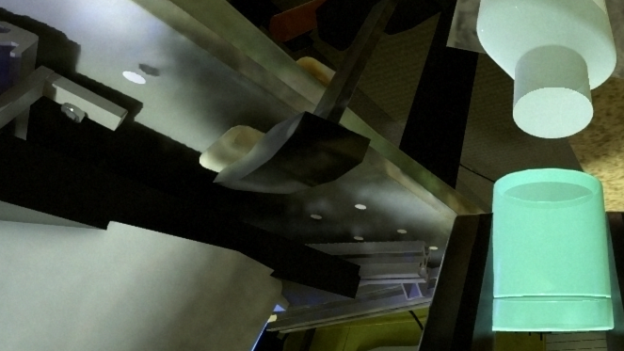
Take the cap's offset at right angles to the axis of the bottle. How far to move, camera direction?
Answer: 6.6 mm toward the camera.

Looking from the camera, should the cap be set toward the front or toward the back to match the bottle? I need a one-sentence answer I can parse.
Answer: It should be set toward the front.

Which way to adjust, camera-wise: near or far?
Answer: Near.

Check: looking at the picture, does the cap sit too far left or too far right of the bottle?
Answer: Too far left

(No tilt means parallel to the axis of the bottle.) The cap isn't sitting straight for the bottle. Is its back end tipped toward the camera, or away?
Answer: Away

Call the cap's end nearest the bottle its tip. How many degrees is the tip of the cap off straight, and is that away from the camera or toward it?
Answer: 10°, toward the camera

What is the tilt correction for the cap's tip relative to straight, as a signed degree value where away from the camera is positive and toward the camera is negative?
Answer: +10°
